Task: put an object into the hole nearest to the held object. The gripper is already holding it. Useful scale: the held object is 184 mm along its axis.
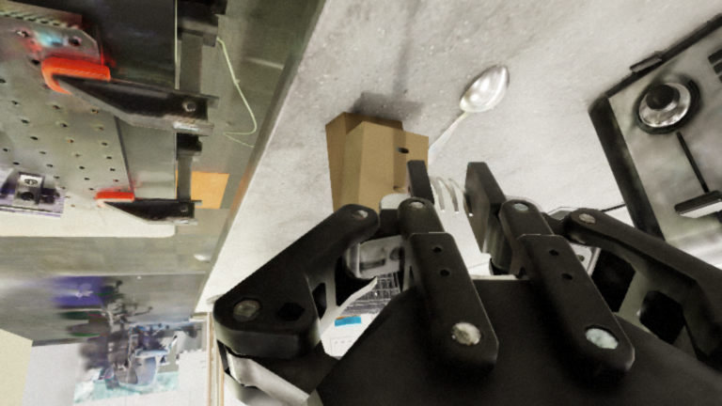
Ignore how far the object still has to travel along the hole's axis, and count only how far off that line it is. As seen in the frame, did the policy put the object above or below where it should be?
Below

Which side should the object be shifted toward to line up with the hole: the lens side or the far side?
the far side

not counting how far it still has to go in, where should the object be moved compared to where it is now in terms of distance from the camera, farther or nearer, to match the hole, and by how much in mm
farther, 1.6 mm

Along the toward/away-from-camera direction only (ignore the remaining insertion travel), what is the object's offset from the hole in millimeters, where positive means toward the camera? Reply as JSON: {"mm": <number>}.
{"mm": 1.6}

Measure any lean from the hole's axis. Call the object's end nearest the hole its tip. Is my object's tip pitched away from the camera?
Yes.
